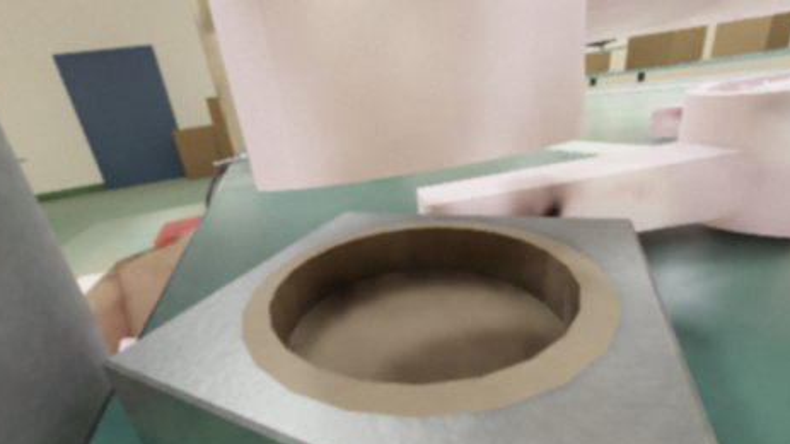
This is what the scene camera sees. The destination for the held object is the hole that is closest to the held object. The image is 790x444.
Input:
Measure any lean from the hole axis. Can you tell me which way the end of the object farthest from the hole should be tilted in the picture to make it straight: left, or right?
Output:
Right
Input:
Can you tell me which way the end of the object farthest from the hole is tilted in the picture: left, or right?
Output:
Left
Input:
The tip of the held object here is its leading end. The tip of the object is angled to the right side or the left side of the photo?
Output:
It is angled to the right side.
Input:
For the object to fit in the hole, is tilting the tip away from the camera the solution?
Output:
Yes
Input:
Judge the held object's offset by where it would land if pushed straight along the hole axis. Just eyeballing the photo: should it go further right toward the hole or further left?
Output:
It should go further left.
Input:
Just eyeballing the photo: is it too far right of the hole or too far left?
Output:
It's too far right.
